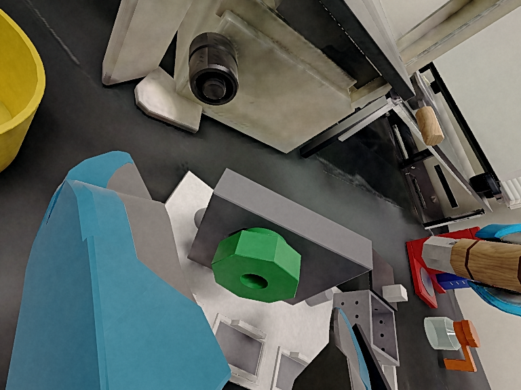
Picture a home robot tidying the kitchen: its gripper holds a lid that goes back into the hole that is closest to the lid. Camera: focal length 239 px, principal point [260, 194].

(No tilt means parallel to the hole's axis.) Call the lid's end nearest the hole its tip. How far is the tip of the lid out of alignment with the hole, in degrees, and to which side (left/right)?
4 degrees, left

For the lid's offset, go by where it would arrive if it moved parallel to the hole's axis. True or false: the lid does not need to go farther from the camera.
False

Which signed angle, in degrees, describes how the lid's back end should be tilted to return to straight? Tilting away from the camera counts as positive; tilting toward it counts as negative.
+5°

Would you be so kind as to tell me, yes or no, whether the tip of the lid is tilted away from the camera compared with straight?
Yes

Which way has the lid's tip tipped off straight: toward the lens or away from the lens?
Away from the lens, by 5°.
